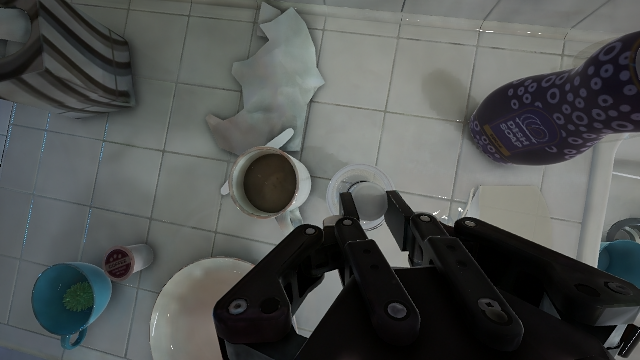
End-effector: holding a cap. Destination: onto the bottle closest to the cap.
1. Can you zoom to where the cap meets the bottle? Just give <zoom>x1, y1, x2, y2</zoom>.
<zoom>330, 150, 430, 250</zoom>
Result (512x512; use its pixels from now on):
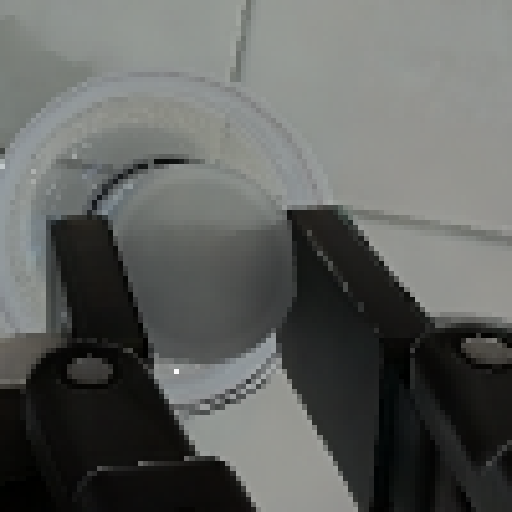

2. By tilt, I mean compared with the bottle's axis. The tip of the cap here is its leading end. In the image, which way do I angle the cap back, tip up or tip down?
Tip up

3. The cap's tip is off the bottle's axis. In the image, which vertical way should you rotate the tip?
Up

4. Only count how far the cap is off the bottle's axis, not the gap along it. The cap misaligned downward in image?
Yes

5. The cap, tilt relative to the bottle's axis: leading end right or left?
Left

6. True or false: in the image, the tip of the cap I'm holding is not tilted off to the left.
False

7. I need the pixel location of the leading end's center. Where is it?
(179, 267)

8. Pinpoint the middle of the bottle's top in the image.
(171, 249)

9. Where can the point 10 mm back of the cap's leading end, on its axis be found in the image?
(195, 263)

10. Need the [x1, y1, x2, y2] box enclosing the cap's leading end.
[81, 170, 276, 366]

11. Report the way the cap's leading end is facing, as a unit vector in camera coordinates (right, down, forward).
[-0.03, 0.13, 0.99]

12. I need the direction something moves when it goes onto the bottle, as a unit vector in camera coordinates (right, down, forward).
[0.11, 0.04, 0.99]

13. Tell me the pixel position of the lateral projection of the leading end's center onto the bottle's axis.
(175, 251)

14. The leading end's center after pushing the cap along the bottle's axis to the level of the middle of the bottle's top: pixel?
(174, 263)
